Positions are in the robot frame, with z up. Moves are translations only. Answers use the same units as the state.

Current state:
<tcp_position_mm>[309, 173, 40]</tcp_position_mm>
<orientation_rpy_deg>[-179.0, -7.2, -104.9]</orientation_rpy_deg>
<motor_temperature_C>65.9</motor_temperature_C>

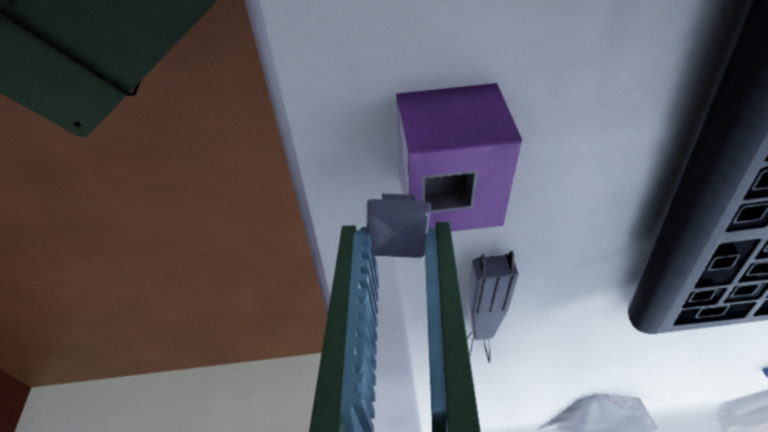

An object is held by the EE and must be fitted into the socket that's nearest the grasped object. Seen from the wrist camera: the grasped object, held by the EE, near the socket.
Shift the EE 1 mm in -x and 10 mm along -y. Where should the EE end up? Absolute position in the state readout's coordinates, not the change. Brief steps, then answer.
Now at [309, 173, 40]
Move by [-1, -10, 0]
x: 309 - 1 = 308
y: 173 - 10 = 163
z: 40 + 0 = 40
Final answer: [308, 163, 40]
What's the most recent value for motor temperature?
65.9 C
